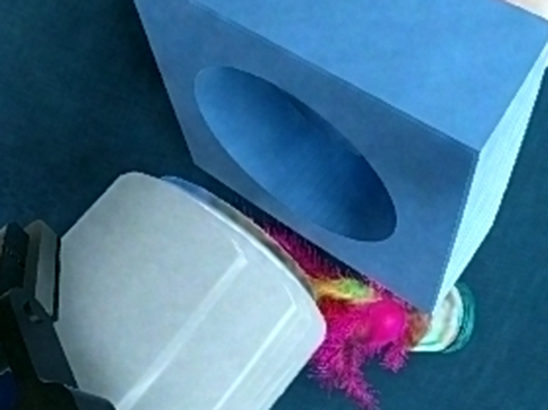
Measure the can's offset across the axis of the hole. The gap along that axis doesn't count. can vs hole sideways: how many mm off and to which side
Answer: 3.3 mm, right

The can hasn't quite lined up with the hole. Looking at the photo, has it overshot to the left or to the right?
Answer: It has overshot to the right.

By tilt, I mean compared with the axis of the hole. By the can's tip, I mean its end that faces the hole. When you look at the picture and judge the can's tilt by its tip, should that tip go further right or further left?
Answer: The tip should go further right.

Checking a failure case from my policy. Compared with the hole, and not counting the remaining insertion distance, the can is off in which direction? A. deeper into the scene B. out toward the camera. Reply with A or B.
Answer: B

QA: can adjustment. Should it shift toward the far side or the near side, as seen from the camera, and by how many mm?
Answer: Far side, 10.6 mm

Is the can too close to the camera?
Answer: Yes.
